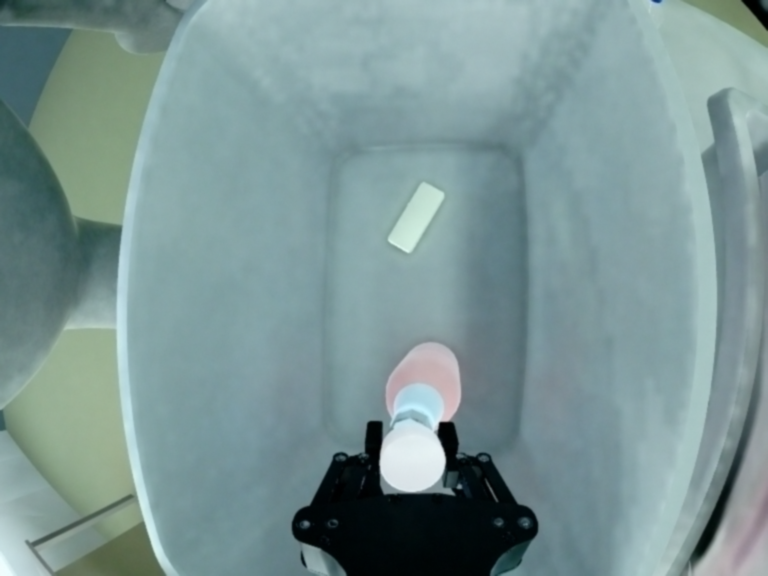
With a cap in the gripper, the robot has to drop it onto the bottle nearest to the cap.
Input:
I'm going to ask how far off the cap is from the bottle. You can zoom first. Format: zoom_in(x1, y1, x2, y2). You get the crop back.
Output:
zoom_in(340, 390, 450, 500)
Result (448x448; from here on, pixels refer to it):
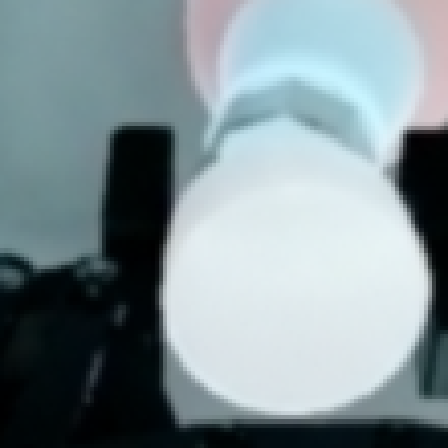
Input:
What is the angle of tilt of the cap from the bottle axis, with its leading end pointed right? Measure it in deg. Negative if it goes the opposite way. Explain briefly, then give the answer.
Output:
Leading end at (289, 251)
10 mm back along its center line: (294, 282)
If it were straight, that would be at (279, 286)
The difference has a component of 12.9 px right
At about 8.72 px/mm, that's 12.9 / 8.72 = 1.5 mm
Its tail end leans asin(1.5 / 10) = 9° that way, so its leading end points left
So: -9
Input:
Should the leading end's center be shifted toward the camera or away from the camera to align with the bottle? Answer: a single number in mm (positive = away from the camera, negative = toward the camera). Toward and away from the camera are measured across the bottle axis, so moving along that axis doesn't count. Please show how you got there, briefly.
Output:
Leading end at (289, 251), bottle at (280, 189)
Gap along the axis ≈ 22.2 mm
Pushed straight on, it lands at (309, 186)
Its miss has a component of 11.8 px toward the camera
Scale that way ≈ 6.63 px/mm
Offset = 11.8 / 6.63 = 1.8 mm
So: +1.8
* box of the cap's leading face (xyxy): [165, 137, 412, 360]
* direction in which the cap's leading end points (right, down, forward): [0.02, 0.11, 0.99]
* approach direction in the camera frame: [0.19, 0.05, 0.98]
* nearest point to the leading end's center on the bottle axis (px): (256, 255)
